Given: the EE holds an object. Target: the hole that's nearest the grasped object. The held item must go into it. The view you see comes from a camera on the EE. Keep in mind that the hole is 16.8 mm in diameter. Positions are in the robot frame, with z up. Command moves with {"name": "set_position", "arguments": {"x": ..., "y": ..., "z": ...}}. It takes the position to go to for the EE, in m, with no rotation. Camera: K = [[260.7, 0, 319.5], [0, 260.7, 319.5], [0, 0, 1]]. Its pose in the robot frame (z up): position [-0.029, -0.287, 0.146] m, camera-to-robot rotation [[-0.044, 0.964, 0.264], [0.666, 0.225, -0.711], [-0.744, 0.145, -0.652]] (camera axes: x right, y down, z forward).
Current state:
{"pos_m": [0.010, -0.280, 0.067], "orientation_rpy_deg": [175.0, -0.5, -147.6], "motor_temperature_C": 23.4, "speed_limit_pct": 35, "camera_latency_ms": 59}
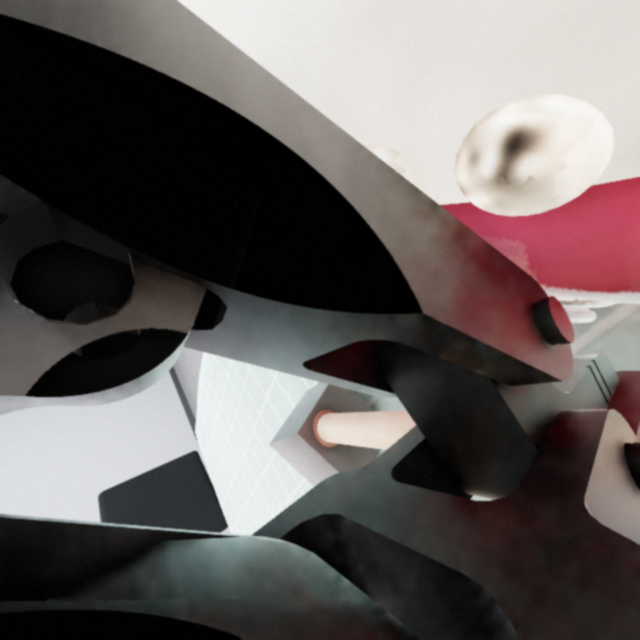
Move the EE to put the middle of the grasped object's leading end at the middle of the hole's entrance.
{"name": "set_position", "arguments": {"x": 0.012, "y": -0.281, "z": 0.064}}
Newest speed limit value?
35%
